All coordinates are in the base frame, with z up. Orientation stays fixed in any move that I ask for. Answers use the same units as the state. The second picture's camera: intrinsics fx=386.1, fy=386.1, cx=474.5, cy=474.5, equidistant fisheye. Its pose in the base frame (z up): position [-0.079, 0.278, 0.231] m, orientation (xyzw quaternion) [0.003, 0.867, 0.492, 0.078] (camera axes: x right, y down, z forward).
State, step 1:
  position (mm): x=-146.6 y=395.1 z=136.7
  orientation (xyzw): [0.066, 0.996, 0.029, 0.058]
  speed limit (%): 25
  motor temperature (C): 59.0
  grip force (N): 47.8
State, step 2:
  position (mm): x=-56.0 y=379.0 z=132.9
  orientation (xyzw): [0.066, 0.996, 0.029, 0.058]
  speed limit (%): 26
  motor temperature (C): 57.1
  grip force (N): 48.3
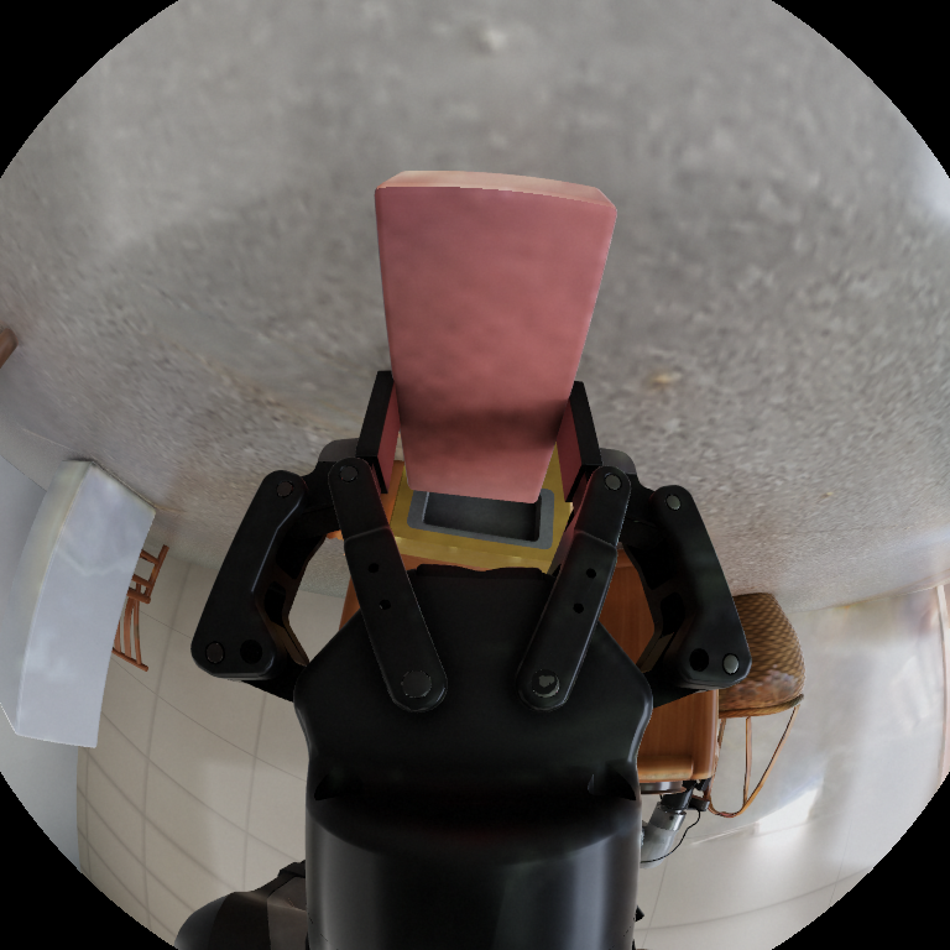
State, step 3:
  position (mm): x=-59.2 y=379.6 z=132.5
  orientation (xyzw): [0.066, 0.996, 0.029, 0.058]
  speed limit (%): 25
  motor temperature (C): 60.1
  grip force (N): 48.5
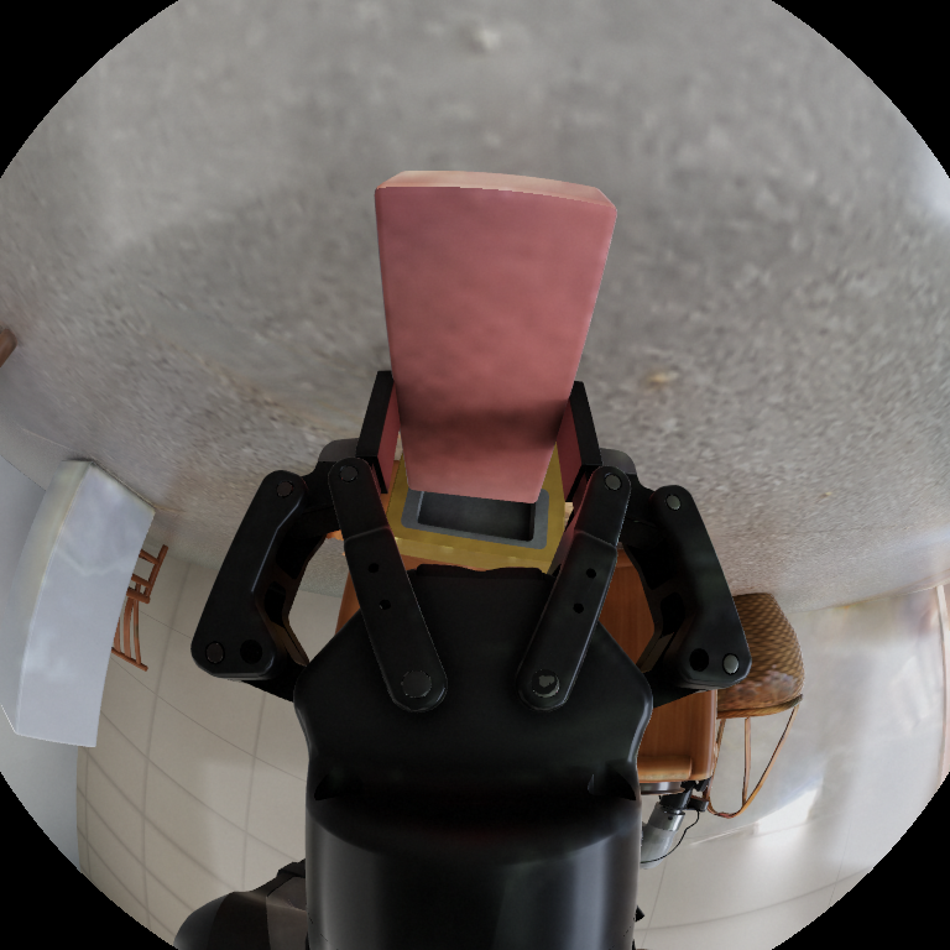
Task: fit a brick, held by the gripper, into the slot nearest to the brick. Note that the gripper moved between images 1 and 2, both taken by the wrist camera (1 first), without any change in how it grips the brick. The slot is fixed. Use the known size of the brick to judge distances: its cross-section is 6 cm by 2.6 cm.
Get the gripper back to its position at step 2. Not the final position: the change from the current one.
x=3.2 y=-0.6 z=0.4

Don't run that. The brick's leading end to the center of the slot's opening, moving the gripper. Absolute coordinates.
x=-58.5 y=410.7 z=133.7
